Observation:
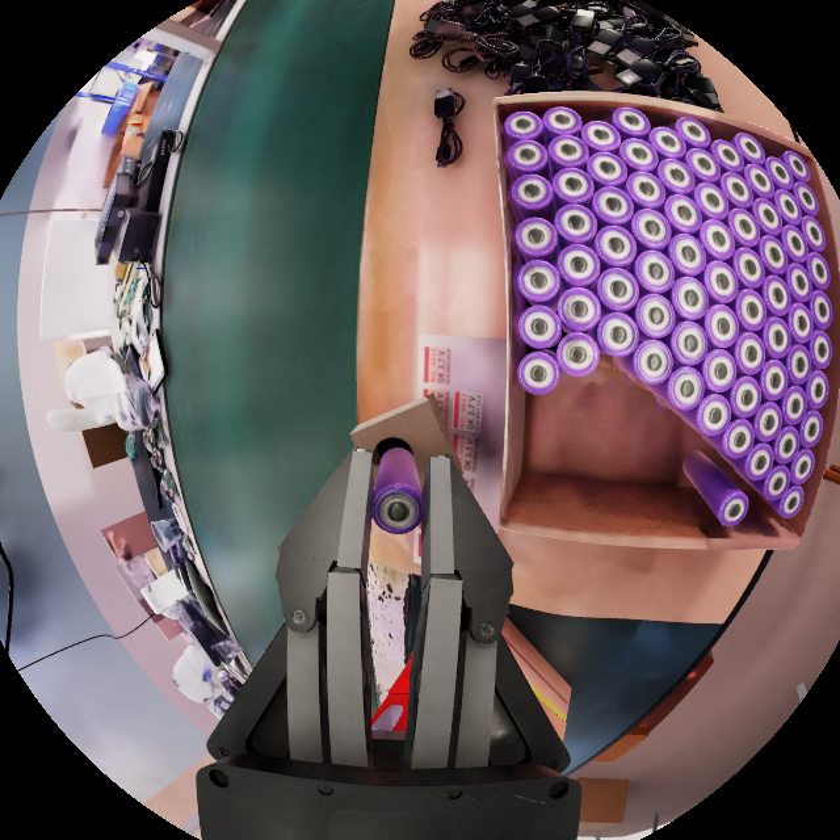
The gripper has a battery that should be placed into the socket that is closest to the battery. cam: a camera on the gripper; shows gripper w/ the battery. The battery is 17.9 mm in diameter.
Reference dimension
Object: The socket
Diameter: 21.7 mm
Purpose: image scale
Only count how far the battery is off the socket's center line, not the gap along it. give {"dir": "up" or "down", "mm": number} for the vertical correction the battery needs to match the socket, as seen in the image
{"dir": "up", "mm": 2.2}
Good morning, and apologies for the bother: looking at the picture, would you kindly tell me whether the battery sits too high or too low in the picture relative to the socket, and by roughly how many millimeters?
Too low, by 2.2 mm
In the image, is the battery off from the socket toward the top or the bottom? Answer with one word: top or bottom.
bottom
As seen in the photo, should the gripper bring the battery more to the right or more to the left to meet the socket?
It should bring it more to the left.
